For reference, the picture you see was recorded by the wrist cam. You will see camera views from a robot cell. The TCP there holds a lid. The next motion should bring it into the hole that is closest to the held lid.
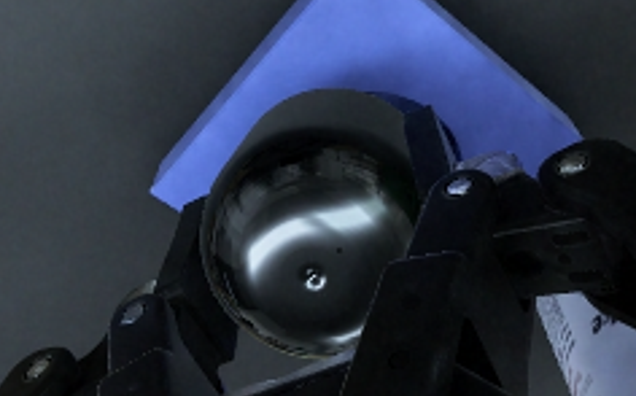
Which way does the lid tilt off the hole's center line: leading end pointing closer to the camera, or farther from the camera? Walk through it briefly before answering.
Leading end at [334, 187]
50 mm back along its center line: [313, 271]
If it were straight, that would be at [340, 318]
The difference has a component of 44.4 px closer to the camera
At about 3.98 px/mm, that's 44.4 / 3.98 = 11.2 mm
Its tail end leans asin(11.2 / 50) = 13° that way, so its leading end points farther from the camera
Final answer: farther
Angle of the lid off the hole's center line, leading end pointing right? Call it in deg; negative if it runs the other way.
5
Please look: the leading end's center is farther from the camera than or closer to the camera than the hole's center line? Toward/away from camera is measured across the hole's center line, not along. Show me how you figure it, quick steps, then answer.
Leading end at [334, 187], hole at [365, 180]
Gap along the axis ≈ 11.4 mm
Pushed straight in, it lands at [333, 165]
Its miss has a component of 18.0 px closer to the camera
Scale that way ≈ 3.12 px/mm
Offset = 18.0 / 3.12 = 5.8 mm
Final answer: closer
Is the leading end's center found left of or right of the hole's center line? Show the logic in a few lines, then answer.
Leading end at [334, 187], hole at [365, 180]
Gap along the axis ≈ 11.4 mm
Pushed straight in, it lands at [333, 165]
Its miss has a component of 30.7 px left
Scale that way ≈ 3.62 px/mm
Offset = 30.7 / 3.62 = 8.5 mm
Final answer: left
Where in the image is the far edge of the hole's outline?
[371, 259]
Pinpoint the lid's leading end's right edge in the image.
[436, 181]
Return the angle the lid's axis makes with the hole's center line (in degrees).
14
